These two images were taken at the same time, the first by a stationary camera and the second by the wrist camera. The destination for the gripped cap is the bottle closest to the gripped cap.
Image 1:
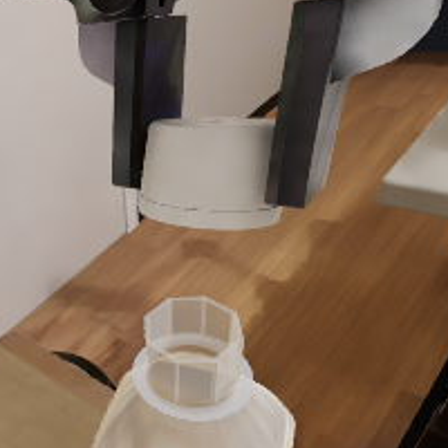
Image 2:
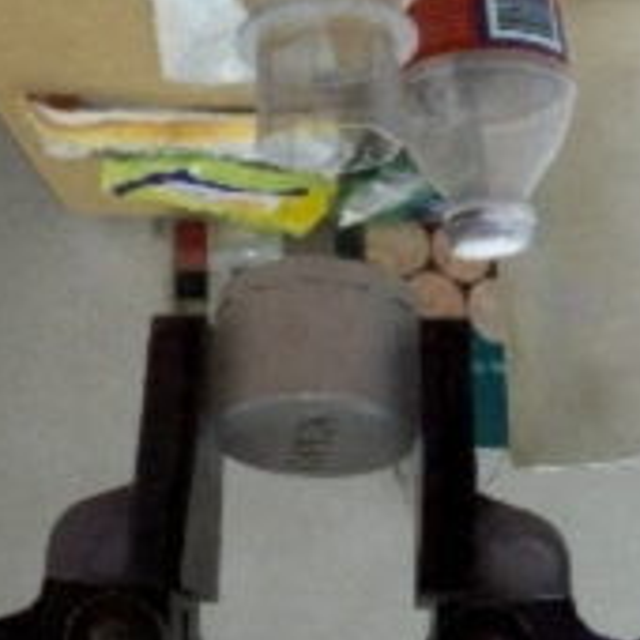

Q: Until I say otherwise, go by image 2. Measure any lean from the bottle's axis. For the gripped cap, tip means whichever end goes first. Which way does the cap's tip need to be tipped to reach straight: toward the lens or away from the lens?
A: Toward the lens, by 20°.

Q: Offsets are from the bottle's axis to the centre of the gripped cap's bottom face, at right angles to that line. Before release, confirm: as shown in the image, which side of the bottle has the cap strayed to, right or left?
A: Left

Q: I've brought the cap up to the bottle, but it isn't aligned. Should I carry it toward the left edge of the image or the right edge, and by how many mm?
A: The right edge, 2 mm

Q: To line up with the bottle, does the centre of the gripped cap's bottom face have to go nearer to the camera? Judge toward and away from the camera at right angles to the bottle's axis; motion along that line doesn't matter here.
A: no

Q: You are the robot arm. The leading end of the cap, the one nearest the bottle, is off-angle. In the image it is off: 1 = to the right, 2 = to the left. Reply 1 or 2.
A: 1

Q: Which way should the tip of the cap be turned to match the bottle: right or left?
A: Left
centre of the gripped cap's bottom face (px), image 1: [206, 213]
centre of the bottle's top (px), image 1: [191, 327]
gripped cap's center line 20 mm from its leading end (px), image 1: [218, 126]
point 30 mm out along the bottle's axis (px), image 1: [194, 237]
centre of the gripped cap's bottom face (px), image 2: [319, 312]
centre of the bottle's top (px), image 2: [329, 149]
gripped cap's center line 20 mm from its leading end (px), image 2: [312, 437]
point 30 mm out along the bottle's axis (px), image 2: [334, 325]
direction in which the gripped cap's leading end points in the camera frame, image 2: [0.04, -0.73, 0.68]
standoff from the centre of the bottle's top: 30 mm
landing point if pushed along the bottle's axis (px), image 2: [315, 127]
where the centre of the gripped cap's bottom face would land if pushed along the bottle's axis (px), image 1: [202, 301]
